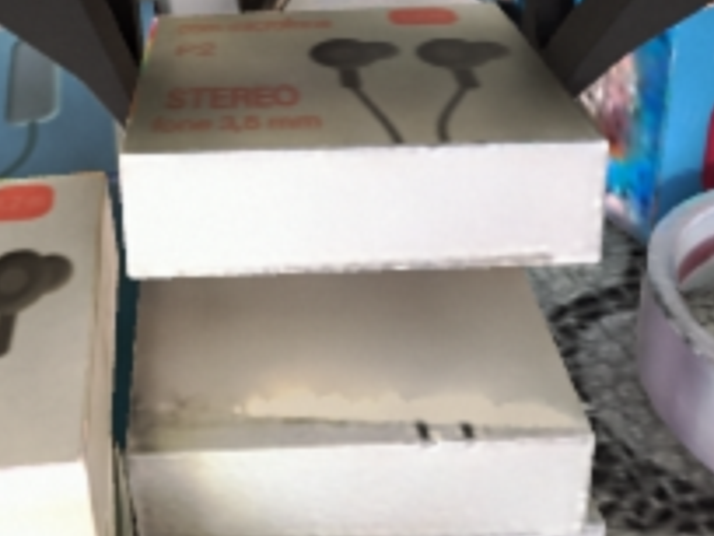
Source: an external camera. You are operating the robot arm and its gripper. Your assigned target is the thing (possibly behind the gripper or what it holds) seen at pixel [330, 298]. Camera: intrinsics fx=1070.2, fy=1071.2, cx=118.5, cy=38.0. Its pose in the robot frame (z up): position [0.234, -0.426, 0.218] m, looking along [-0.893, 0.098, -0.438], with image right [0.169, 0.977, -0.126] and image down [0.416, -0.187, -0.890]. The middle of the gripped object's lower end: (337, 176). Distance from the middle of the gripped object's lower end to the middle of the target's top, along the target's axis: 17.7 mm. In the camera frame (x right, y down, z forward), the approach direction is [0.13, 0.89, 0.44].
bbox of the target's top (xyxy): [122, 177, 599, 457]
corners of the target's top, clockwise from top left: (143, 200), (487, 177), (599, 438), (122, 457)
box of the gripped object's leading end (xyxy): [127, 98, 602, 280]
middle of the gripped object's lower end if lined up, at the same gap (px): (326, 223)
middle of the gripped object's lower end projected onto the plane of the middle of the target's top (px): (340, 248)
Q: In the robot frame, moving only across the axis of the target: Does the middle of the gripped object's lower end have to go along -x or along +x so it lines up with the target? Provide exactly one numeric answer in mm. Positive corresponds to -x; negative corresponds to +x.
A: -13.7
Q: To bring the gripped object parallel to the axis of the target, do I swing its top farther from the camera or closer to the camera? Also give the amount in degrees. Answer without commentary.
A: closer, 8°
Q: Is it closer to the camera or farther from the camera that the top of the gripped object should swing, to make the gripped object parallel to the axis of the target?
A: closer
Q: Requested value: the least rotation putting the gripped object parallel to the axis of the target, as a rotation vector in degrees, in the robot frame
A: [4, 7, 0]
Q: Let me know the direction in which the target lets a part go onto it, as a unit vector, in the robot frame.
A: [0.00, 0.00, -1.00]
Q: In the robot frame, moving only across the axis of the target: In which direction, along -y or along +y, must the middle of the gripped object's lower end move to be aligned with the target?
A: -y
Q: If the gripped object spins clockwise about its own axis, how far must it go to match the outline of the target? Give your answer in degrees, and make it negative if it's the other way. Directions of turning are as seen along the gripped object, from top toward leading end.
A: -1
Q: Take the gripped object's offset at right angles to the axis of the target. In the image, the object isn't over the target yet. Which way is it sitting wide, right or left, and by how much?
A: Right, 2.5 mm
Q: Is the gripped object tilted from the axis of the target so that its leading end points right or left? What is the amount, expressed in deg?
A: left, 2°
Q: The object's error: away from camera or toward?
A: Away from the camera.
